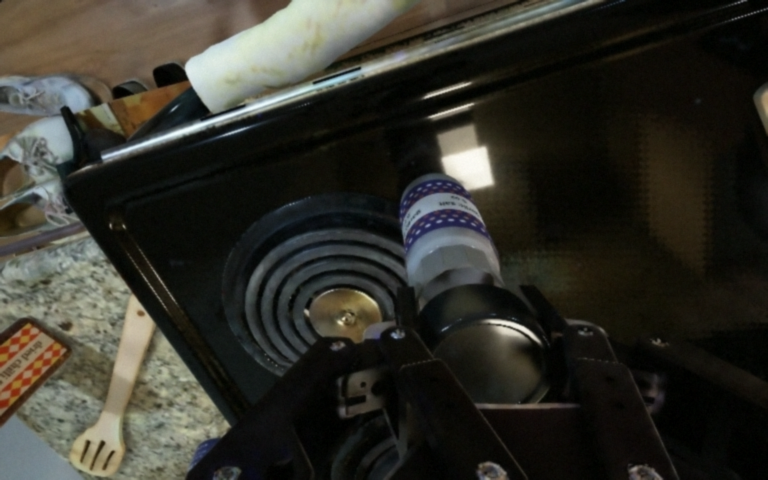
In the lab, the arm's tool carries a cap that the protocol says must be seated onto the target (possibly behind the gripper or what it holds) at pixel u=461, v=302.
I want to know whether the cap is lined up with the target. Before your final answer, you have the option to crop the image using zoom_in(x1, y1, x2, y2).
zoom_in(350, 220, 560, 430)
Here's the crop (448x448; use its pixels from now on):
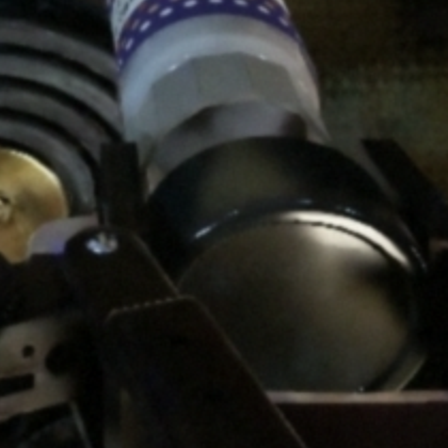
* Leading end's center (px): [261, 244]
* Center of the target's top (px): [237, 176]
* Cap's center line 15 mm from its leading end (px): [280, 300]
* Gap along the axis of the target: 23.4 mm
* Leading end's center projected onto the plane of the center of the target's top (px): [238, 164]

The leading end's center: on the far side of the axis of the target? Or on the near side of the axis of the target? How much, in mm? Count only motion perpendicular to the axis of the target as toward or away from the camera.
Near side, 2.9 mm

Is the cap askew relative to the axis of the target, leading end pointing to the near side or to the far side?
Far side

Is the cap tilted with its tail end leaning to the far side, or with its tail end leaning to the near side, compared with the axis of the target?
Near side

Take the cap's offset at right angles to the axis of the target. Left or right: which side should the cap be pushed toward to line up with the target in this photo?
left

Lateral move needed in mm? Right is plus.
-1.0 mm
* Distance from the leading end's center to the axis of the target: 3.0 mm
